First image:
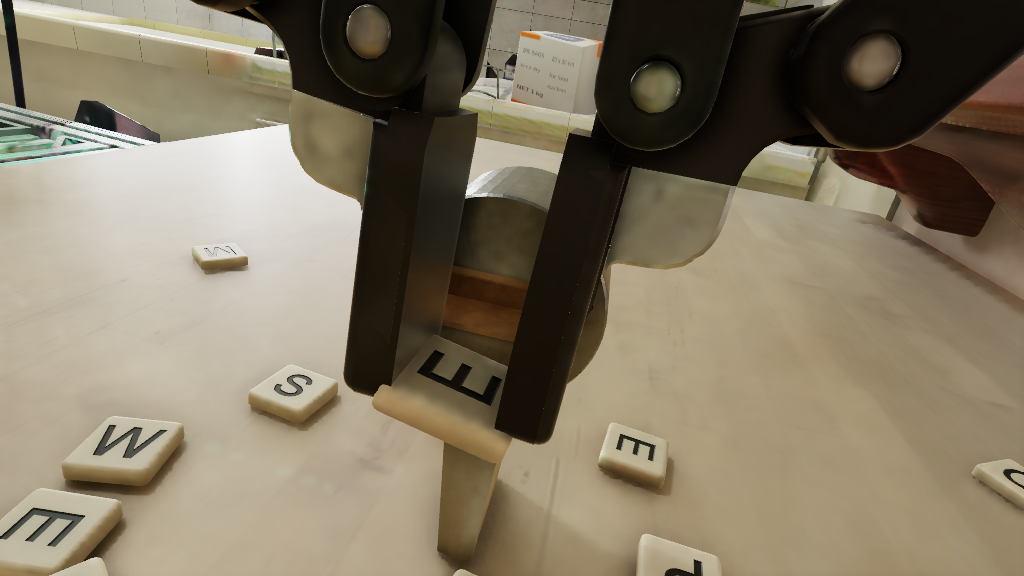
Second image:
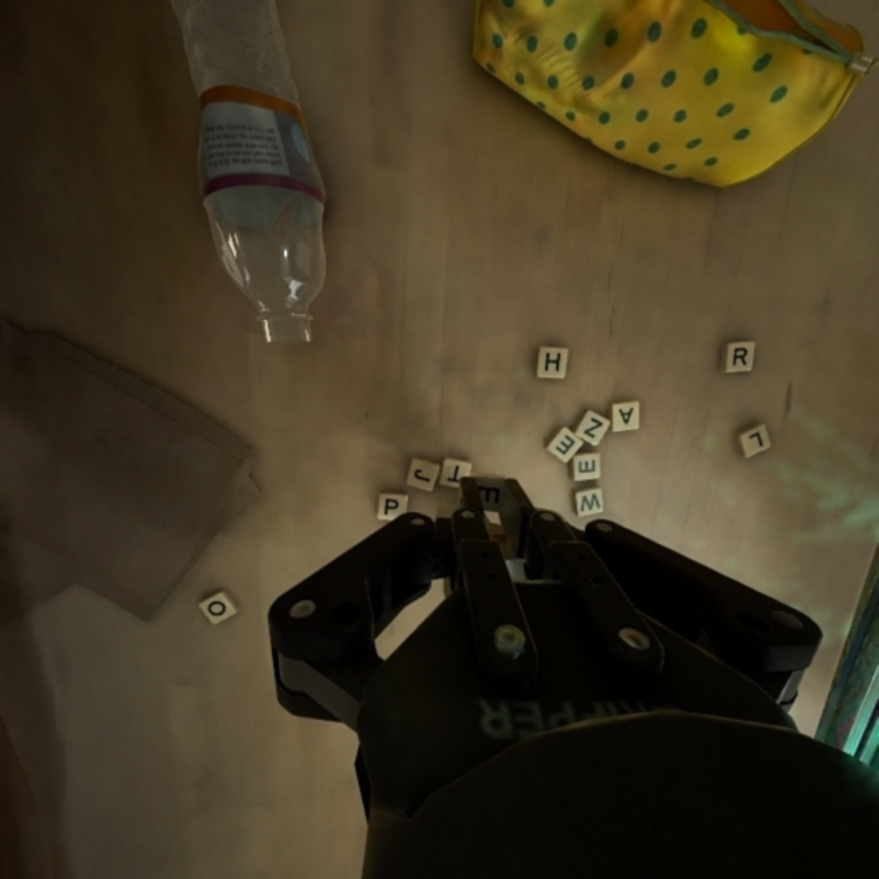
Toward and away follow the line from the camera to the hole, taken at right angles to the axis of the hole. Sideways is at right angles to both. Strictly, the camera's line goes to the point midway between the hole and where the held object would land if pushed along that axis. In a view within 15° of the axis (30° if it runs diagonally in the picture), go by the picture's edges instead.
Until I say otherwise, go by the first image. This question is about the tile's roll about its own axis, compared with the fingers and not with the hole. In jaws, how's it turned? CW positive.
+9°

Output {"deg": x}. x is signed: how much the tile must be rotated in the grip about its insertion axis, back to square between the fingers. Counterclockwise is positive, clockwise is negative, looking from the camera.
{"deg": 9}

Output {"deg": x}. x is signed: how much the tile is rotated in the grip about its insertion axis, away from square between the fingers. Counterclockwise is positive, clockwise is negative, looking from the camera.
{"deg": -9}

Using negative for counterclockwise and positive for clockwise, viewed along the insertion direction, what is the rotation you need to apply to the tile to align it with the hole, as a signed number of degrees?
-12°

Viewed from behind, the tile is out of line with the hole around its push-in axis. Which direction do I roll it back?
Counterclockwise

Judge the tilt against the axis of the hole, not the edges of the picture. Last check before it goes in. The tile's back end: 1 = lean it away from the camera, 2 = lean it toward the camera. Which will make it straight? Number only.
1

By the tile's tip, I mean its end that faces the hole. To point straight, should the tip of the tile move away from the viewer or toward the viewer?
toward

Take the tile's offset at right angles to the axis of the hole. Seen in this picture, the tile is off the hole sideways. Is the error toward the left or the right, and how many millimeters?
Toward the right, 1.8 mm

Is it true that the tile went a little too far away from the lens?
Yes

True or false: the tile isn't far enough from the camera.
False
